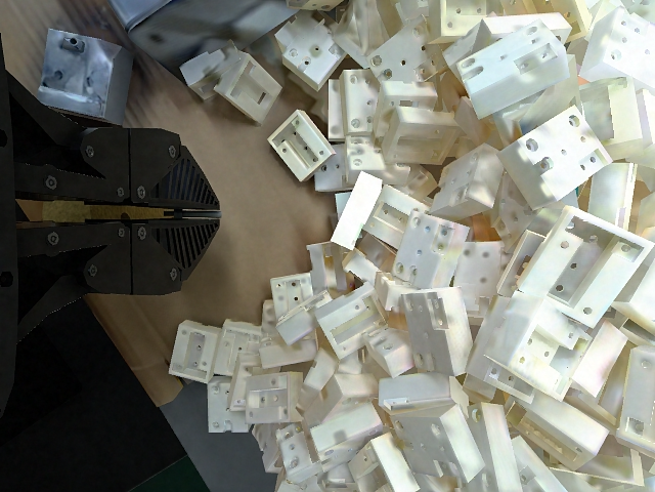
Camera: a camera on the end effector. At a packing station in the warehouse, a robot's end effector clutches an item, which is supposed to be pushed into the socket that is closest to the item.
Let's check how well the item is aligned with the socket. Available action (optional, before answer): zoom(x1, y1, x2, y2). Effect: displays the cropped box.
zoom(70, 160, 250, 340)
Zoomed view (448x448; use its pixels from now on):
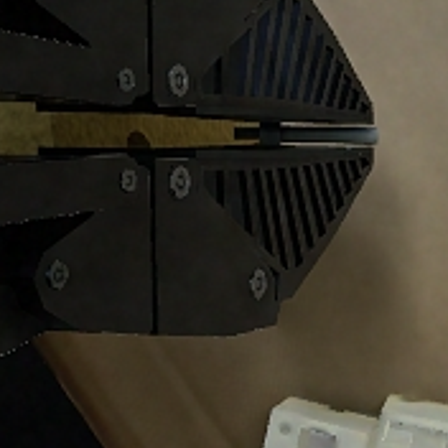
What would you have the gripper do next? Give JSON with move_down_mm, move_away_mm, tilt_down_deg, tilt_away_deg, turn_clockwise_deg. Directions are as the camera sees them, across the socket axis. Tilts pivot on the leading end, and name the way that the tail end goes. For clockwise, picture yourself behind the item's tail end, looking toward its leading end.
{"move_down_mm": 0.6, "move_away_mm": 3.6, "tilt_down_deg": -12, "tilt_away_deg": -19, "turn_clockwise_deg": 0}
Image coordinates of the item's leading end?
(234,132)
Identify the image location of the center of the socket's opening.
(140,151)
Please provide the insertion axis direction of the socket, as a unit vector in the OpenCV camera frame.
[-0.99, 0.15, 0.05]
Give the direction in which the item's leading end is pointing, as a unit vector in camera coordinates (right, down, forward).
[-0.96, -0.01, -0.29]
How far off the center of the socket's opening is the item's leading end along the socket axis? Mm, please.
22.0 mm
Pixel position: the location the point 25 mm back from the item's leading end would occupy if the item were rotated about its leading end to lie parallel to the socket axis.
(353,113)
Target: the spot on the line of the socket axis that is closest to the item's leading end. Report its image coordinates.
(242,134)
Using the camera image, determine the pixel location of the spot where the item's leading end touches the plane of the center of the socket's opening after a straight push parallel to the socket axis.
(130,149)
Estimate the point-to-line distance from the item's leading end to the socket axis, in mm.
3.6 mm
